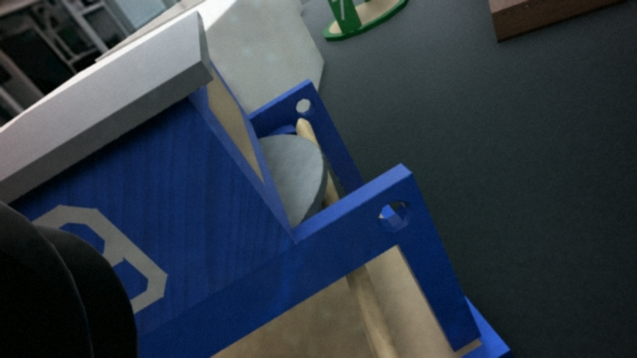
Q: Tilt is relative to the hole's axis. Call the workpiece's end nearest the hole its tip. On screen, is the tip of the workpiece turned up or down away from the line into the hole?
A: up

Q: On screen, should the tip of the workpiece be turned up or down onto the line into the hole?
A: down

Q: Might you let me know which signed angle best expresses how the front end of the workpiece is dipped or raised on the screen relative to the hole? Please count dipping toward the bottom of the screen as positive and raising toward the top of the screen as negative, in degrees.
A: -17°

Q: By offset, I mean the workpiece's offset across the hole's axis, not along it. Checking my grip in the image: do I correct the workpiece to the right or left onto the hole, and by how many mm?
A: Right, 6.3 mm

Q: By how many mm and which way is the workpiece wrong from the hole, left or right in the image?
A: 6.3 mm left

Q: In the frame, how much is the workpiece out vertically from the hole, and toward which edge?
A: 1.9 mm, toward the bottom edge

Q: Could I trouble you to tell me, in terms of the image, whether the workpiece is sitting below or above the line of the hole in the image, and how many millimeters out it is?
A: Below, 1.9 mm

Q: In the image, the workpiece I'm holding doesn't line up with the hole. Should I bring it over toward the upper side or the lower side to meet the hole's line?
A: upper
